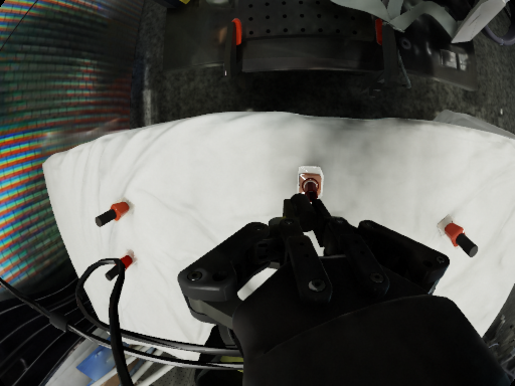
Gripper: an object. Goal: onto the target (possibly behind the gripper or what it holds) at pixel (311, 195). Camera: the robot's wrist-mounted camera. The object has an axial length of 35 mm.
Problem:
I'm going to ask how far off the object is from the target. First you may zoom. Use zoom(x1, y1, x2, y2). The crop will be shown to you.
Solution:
zoom(240, 150, 350, 260)
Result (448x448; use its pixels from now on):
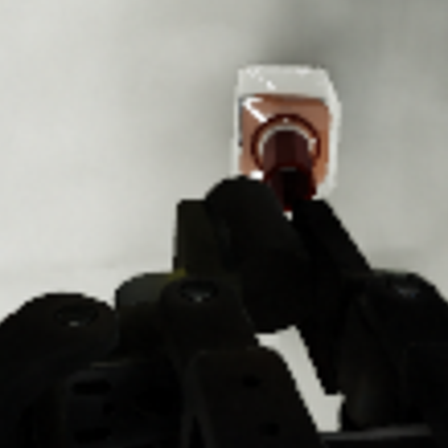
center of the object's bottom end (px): (239, 213)
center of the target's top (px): (289, 186)
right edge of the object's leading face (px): (279, 209)
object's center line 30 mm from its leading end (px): (267, 281)
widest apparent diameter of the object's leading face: 82 px
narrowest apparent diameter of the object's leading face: 73 px
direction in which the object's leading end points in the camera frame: [0.01, -0.36, 0.93]
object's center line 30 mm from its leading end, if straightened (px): (234, 272)
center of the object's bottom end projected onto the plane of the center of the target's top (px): (241, 183)
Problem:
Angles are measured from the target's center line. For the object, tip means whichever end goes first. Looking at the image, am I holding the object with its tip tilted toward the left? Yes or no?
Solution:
Yes
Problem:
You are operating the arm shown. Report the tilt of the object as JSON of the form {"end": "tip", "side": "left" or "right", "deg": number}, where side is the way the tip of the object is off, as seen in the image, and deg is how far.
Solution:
{"end": "tip", "side": "left", "deg": 11}
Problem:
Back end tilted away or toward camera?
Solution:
away
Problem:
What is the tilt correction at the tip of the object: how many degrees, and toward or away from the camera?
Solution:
4° away from the camera
